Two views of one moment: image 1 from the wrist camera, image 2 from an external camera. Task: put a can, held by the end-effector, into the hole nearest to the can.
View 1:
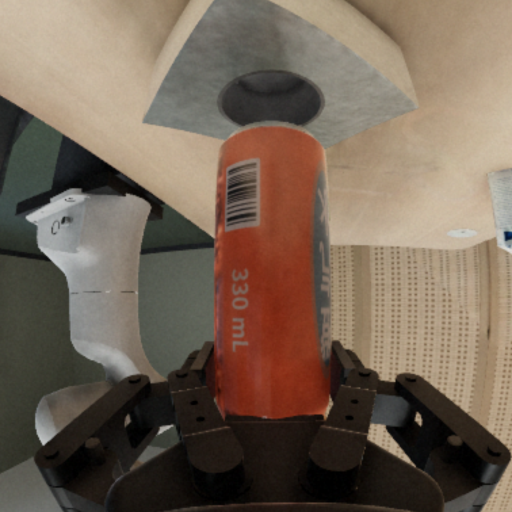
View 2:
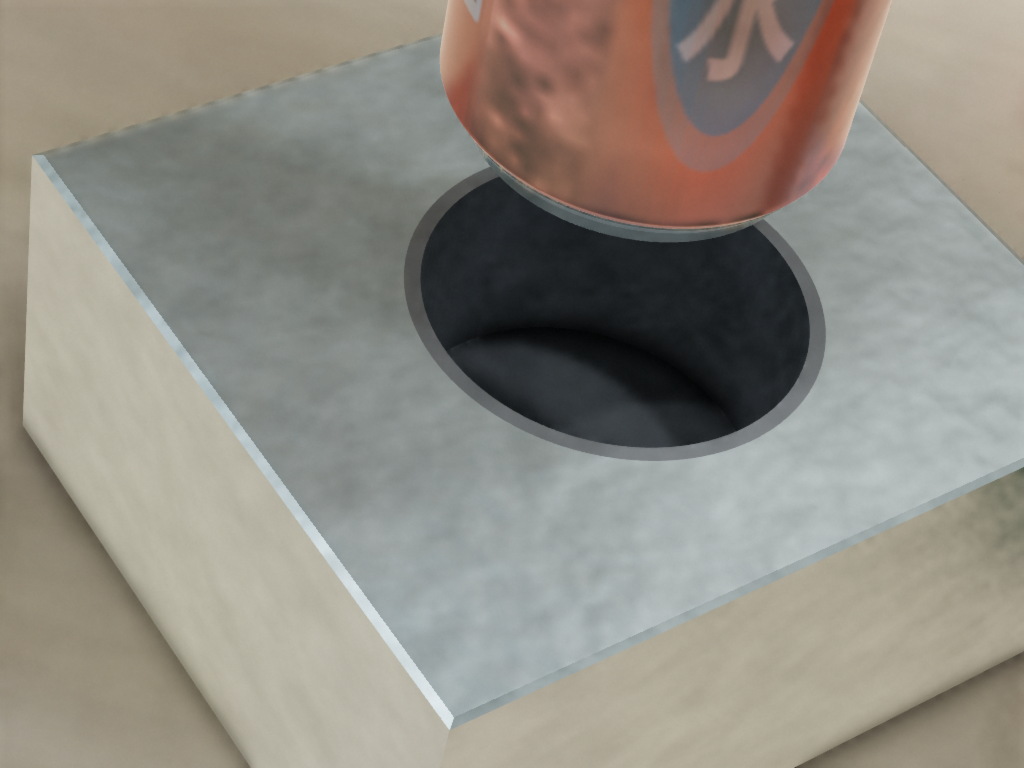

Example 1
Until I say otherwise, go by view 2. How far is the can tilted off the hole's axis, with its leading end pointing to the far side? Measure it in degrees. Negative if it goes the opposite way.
0.0
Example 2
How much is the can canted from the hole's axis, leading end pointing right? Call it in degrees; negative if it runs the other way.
0.8
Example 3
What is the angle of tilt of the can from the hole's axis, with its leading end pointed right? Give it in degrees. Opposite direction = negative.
0.8
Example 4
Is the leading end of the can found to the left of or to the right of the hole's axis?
left
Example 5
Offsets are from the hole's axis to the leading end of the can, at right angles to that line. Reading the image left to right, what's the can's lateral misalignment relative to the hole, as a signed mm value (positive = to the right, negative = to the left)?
-4 mm
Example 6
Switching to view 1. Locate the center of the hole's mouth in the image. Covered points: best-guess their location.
(271, 104)
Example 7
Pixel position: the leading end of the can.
(271, 145)
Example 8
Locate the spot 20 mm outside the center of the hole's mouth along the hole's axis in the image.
(271, 130)
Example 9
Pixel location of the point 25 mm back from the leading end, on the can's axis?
(271, 185)
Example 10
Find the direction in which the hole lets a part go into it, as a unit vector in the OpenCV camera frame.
[-0.01, -1.00, -0.07]
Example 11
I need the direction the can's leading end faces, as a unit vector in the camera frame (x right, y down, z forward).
[0.00, -1.00, -0.05]
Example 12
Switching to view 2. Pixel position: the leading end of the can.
(635, 122)
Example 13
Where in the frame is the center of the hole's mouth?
(616, 297)
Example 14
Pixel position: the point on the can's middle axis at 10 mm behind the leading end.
(649, 67)
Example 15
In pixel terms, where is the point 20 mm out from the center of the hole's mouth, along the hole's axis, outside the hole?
(643, 199)
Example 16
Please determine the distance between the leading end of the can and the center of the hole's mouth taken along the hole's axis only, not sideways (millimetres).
33
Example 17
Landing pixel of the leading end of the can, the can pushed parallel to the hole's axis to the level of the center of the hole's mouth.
(590, 290)
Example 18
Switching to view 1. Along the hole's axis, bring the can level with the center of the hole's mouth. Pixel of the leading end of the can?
(270, 101)
